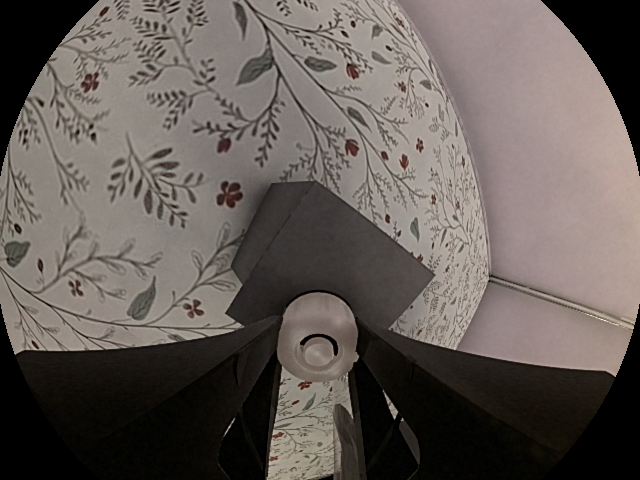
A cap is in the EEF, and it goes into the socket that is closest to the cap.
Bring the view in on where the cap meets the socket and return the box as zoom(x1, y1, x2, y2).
zoom(240, 250, 370, 380)
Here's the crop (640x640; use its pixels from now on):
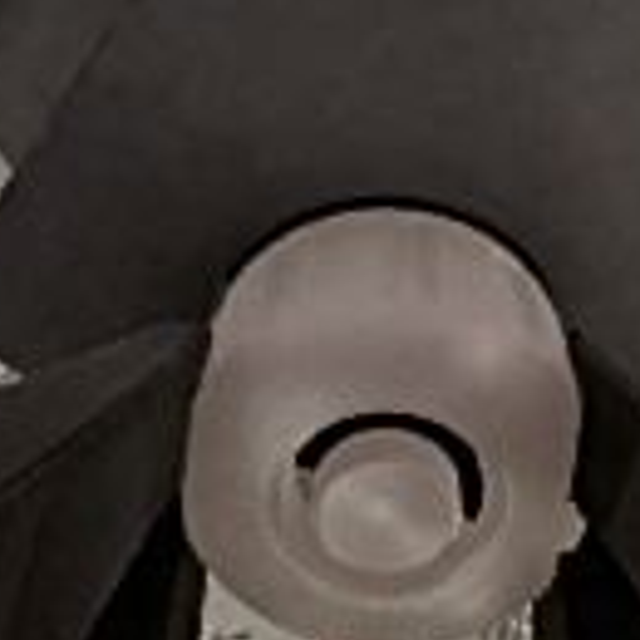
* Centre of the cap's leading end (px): [385, 376]
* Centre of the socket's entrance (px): [384, 352]
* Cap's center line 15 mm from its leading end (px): [386, 471]
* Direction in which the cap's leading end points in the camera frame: [-0.01, -0.06, 1.00]
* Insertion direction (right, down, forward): [-0.02, -0.24, 0.97]
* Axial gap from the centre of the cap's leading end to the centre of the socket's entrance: 3.2 mm
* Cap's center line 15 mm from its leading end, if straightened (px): [387, 502]
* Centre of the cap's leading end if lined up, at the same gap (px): [384, 375]
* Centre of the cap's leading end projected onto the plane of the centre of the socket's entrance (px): [385, 353]
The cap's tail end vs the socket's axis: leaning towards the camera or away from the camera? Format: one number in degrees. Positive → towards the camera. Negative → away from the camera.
10
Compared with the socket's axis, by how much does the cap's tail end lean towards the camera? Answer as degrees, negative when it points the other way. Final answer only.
10
